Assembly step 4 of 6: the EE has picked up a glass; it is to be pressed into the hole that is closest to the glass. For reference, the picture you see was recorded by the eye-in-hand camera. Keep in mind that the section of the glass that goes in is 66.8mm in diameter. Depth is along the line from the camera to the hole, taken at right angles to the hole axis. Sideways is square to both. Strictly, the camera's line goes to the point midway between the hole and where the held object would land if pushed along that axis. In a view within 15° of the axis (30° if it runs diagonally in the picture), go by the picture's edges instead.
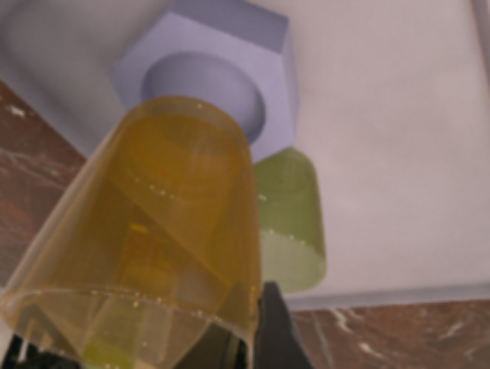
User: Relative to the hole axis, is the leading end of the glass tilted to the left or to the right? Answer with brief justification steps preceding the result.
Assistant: Leading end at (185, 144)
50 mm back along its center line: (162, 233)
If it were straight, that would be at (150, 229)
The difference has a component of 12.6 px to the right
At about 2.57 px/mm, that's 12.6 / 2.57 = 4.9 mm
Its tail end leans asin(4.9 / 50) = 6° that way, so its leading end points to the left
=> left

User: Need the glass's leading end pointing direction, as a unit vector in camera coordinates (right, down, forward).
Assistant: [0.10, -0.75, 0.65]

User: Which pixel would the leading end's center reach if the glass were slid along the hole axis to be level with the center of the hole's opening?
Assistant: (201, 105)

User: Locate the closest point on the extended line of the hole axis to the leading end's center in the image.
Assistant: (186, 148)

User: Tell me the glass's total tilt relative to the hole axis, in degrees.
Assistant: 6
